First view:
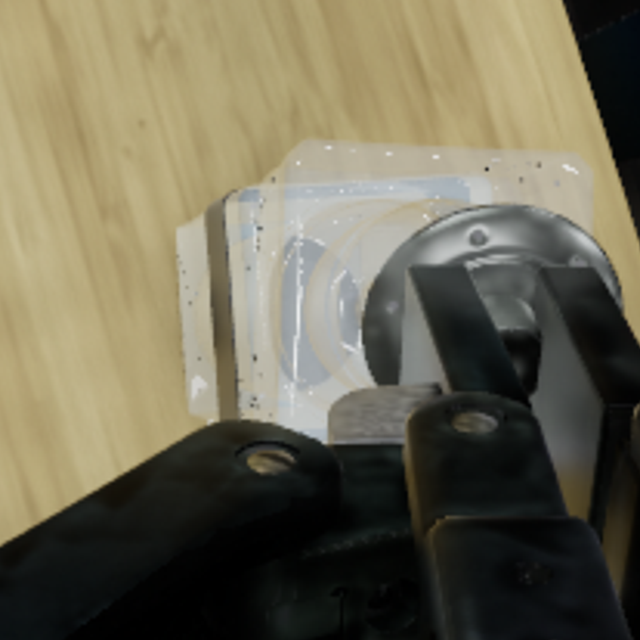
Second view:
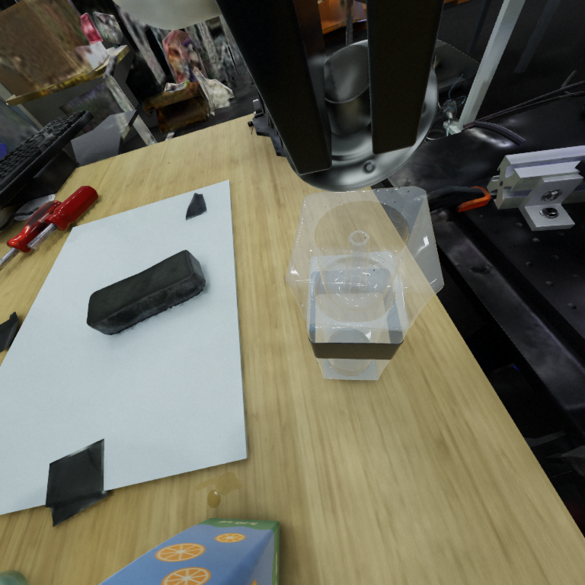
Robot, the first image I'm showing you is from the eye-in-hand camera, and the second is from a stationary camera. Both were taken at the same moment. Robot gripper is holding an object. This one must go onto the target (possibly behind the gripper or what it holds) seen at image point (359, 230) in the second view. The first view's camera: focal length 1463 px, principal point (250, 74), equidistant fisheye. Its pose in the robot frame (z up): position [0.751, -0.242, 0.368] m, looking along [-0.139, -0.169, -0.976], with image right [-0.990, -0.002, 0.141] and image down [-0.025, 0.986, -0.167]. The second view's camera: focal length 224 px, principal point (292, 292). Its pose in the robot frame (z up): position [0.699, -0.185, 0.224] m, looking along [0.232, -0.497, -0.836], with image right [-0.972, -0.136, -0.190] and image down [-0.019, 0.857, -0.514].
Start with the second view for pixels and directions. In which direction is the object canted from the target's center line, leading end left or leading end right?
Right
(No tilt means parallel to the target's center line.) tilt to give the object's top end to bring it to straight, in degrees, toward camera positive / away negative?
-29.1°
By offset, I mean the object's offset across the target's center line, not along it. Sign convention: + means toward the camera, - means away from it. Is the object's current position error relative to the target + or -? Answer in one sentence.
The error is +.
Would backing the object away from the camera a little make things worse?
No
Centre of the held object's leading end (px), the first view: (493, 324)
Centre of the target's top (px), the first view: (444, 306)
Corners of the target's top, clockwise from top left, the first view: (289, 137), (596, 152), (591, 467), (279, 468)
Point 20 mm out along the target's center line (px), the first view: (486, 304)
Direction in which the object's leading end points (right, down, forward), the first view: [0.00, -0.32, 0.95]
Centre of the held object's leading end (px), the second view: (351, 118)
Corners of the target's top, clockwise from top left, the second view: (303, 191), (426, 183), (447, 290), (282, 283)
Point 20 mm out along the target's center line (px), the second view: (364, 174)
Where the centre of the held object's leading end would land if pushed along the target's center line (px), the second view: (348, 235)
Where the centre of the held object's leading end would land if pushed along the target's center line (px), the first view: (419, 325)
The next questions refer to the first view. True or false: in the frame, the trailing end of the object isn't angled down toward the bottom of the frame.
False
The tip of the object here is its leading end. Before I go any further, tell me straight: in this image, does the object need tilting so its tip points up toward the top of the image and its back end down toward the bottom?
No
